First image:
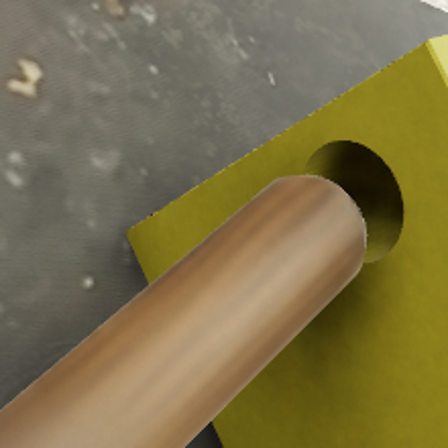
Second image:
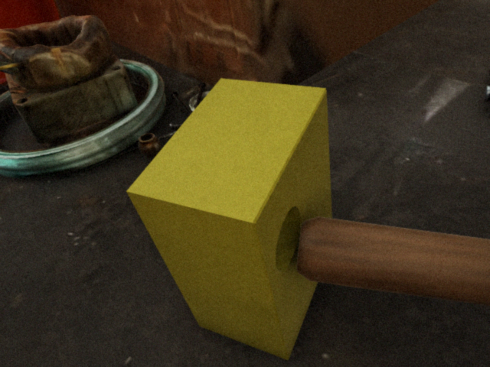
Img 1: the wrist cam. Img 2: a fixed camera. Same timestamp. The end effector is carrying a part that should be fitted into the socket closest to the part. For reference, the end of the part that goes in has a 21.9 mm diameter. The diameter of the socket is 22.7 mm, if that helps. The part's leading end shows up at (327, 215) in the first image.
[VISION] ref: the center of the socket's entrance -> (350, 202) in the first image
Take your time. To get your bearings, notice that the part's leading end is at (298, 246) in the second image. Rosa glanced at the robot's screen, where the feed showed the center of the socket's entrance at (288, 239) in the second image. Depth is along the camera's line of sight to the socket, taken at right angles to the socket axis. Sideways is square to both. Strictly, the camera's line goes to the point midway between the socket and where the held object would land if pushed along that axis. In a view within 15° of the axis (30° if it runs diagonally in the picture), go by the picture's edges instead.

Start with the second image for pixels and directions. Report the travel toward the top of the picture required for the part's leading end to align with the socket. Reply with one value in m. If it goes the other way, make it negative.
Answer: 0.0015
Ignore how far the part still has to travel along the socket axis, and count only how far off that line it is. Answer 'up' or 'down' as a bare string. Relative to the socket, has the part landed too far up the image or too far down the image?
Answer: down
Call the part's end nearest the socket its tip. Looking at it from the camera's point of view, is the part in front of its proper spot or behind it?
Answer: behind
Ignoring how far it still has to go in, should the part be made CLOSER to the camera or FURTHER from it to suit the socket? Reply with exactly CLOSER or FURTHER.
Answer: CLOSER
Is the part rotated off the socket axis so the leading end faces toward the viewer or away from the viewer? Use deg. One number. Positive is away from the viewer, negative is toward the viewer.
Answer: -15
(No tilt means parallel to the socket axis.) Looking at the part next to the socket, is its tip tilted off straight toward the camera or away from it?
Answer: Its tip is tilted off toward the camera.
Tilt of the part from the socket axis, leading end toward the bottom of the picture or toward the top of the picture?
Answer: Down
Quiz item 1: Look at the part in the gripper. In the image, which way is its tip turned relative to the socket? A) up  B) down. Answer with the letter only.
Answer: B
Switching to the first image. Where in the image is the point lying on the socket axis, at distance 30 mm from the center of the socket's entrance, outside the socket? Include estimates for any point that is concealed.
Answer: (237, 250)
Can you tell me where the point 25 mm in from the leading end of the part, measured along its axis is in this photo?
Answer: (239, 296)
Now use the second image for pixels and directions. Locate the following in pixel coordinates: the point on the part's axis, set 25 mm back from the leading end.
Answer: (373, 256)
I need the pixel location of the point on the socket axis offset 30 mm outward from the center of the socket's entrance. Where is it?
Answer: (378, 262)
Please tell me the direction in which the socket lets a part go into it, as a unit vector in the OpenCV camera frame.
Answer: [-0.89, -0.19, 0.41]
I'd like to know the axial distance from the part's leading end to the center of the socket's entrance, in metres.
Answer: 0.0033
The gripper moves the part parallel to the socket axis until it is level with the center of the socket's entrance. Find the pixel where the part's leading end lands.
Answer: (289, 244)
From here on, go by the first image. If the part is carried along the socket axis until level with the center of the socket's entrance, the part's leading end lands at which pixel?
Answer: (338, 210)
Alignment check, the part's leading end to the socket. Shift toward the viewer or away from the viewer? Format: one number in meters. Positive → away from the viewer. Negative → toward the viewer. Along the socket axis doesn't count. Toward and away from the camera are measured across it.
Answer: -0.0033
